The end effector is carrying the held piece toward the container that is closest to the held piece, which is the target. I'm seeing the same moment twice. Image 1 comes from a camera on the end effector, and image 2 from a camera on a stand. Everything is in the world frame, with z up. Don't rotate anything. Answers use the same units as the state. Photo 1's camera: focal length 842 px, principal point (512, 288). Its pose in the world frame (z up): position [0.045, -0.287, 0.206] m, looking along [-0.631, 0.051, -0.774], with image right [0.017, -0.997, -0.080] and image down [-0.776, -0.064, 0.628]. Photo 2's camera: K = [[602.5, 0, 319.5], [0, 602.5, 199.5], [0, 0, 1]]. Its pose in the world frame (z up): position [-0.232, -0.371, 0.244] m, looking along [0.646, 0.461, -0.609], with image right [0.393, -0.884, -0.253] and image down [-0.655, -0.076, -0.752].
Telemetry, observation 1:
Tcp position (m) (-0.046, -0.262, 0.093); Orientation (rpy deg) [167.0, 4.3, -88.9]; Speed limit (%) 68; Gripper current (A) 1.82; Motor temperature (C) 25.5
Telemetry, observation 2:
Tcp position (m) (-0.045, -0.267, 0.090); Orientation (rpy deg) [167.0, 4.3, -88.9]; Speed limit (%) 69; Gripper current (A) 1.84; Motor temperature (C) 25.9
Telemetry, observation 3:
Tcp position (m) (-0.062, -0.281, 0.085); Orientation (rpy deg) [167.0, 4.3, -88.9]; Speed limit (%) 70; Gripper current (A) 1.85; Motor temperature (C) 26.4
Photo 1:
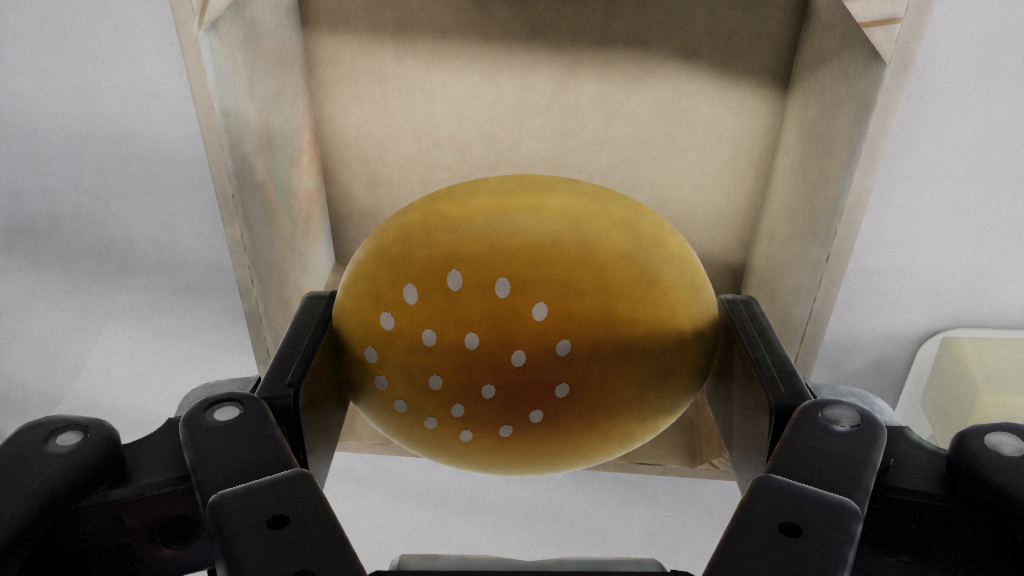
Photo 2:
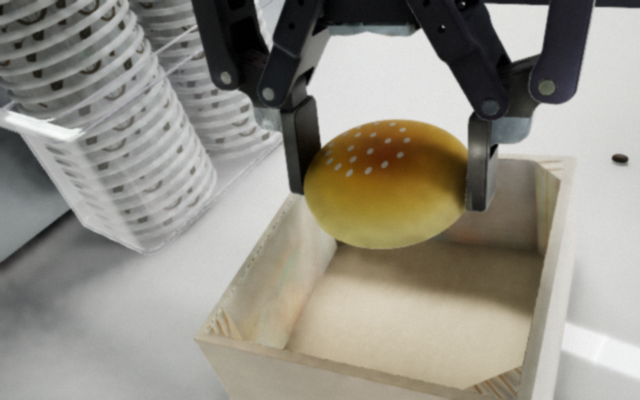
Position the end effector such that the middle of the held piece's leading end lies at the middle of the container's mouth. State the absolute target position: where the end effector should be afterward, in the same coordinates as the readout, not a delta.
(-0.068, -0.280, 0.059)
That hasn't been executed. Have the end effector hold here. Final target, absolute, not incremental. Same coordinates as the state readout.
(-0.062, -0.281, 0.085)
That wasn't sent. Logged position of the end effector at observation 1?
(-0.046, -0.262, 0.093)
